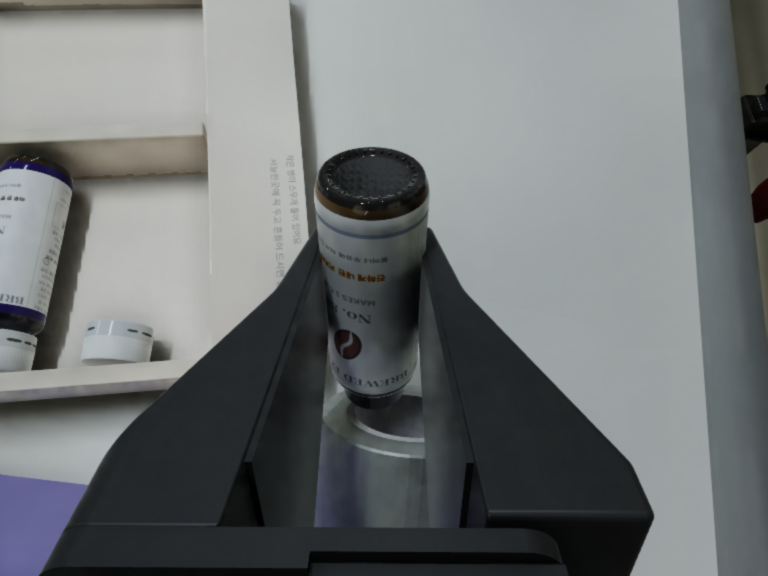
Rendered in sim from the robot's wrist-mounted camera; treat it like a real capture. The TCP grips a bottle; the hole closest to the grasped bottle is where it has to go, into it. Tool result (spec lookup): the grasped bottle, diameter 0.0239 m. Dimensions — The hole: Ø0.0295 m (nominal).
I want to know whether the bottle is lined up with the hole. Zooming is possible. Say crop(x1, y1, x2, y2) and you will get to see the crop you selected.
crop(170, 40, 640, 510)
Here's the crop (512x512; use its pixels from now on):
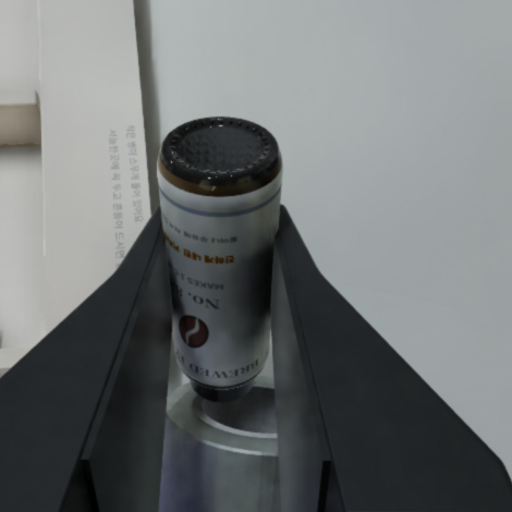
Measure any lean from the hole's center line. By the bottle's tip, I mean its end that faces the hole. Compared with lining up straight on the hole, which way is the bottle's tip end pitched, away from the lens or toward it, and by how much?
Away from the lens, 34°
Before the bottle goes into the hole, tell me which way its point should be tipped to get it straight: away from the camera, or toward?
Toward
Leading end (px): [222, 374]
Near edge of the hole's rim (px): [259, 432]
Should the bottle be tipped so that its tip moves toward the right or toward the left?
Its tip should move toward the left.
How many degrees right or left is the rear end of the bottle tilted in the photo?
2° left.
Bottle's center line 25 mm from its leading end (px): [221, 310]
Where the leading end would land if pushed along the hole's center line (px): [220, 395]
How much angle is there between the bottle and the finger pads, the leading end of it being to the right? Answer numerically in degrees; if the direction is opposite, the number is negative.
-1
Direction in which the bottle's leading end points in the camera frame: [-0.01, 0.73, 0.69]
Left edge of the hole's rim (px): [201, 402]
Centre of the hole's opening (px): [259, 407]
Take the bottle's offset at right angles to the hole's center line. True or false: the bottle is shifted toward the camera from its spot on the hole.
False
